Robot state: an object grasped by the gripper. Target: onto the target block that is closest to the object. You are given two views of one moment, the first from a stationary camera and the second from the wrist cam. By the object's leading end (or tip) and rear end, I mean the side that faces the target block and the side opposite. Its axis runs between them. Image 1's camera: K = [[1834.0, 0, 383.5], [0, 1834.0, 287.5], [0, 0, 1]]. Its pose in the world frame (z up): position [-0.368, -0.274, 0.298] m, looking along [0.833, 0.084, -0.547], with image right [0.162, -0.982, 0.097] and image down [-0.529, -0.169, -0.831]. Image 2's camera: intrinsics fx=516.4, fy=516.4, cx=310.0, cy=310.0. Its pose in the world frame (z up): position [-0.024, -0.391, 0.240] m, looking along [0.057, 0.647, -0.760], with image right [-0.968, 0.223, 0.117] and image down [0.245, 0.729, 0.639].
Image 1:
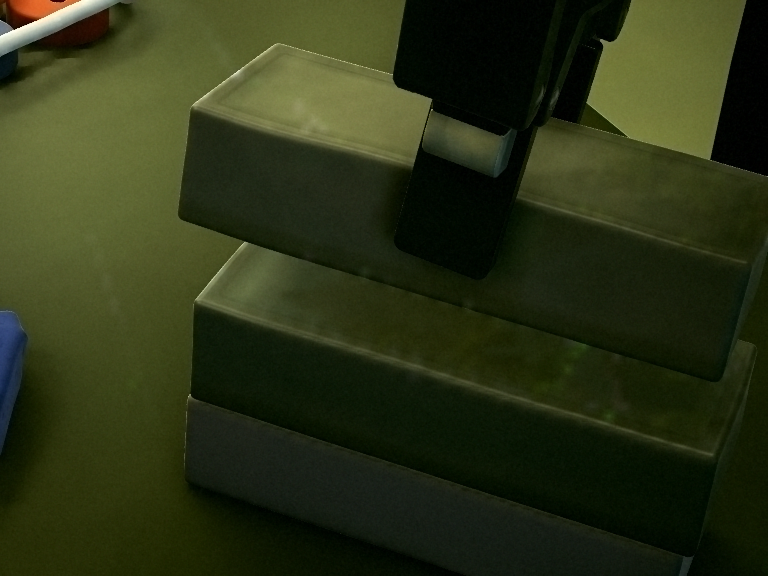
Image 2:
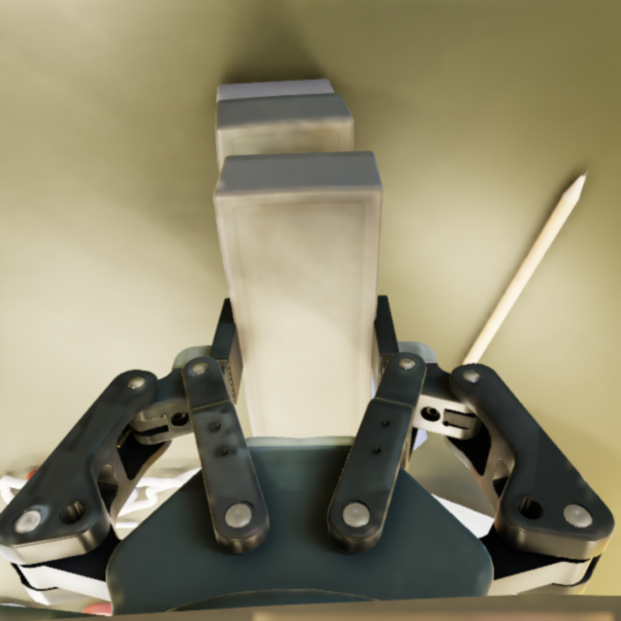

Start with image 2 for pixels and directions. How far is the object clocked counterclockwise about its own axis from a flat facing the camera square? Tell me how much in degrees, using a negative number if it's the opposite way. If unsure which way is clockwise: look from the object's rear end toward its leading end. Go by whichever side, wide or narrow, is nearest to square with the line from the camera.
2.5
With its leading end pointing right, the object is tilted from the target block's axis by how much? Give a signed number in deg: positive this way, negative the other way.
6.3
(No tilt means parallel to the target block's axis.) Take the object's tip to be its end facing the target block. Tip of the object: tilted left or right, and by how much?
Right by 6.3°
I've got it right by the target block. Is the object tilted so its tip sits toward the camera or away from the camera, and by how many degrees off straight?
Tip away from the camera, 1.5°
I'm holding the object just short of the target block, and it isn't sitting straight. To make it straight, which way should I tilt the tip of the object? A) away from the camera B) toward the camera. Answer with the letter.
B
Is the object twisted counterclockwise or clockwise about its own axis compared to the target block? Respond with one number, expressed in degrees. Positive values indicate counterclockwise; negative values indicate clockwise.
0.5
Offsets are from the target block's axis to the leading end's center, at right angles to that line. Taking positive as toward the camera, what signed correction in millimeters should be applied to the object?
+3.8 mm
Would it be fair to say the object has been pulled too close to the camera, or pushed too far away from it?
pushed
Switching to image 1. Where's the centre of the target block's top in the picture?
[479, 322]
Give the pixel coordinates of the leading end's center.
[470, 259]
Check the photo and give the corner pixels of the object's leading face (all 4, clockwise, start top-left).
[174, 224], [261, 151], [756, 293], [718, 389]
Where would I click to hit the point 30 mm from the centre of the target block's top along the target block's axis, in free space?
[496, 213]
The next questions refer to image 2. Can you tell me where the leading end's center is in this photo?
[306, 299]
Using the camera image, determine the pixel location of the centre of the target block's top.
[292, 267]
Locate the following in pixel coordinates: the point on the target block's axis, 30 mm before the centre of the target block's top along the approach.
[299, 312]
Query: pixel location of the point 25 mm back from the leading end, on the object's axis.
[306, 340]
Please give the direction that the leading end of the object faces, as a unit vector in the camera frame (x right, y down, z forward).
[-0.01, -0.63, 0.77]
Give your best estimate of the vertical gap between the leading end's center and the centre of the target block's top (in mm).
18.4 mm
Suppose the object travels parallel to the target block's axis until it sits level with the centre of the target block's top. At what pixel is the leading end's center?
[301, 273]
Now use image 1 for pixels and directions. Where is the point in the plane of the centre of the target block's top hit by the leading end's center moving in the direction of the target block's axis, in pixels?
[460, 325]
